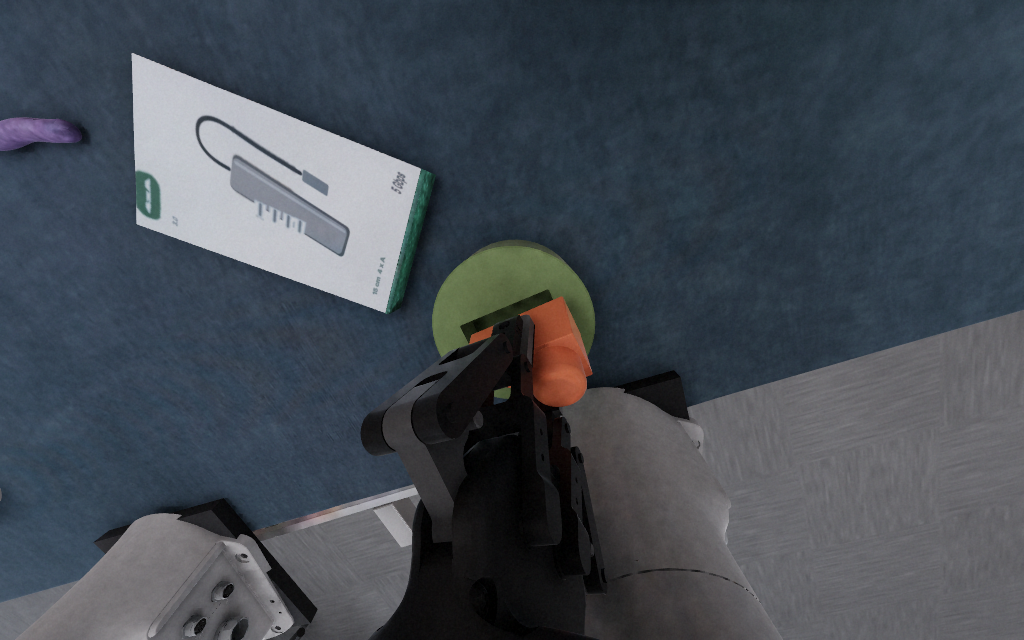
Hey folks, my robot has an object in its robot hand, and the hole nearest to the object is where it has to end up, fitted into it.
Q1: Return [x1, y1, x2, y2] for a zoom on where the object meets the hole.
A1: [390, 200, 650, 460]
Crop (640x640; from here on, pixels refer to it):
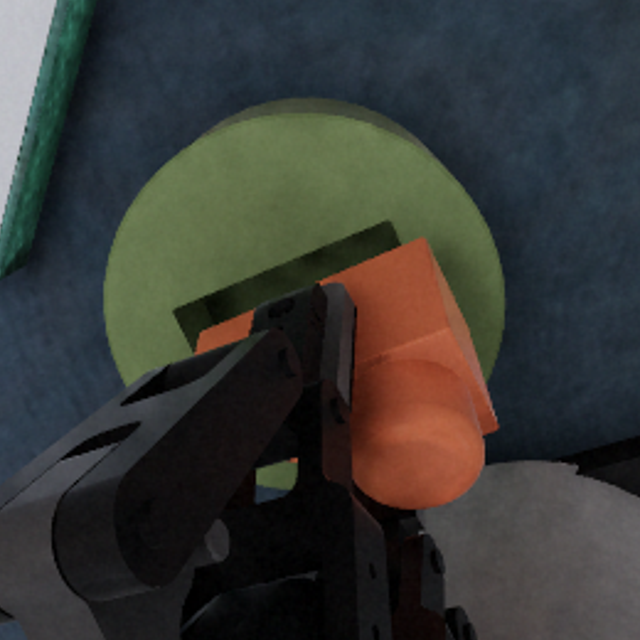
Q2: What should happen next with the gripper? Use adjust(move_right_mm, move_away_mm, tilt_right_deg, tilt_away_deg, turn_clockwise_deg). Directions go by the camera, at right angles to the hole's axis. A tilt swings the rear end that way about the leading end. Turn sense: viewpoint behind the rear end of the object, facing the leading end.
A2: adjust(-8.3, 2.4, -2, -14, 3)
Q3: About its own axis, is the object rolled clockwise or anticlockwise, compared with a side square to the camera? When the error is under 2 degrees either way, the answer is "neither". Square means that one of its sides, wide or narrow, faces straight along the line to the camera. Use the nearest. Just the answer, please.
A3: Anticlockwise
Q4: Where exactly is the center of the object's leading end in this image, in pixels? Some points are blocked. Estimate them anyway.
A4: (332, 330)
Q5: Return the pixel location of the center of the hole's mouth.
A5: (302, 318)
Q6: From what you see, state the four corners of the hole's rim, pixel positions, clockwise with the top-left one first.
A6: (170, 310), (390, 218), (435, 327), (223, 409)
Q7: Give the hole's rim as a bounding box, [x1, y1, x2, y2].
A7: [170, 218, 435, 409]
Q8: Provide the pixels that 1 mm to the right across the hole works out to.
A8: 3.6
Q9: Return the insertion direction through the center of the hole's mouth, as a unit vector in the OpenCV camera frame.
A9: [0.03, -0.32, 0.95]
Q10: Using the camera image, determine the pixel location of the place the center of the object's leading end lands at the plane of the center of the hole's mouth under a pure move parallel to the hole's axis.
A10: (332, 311)
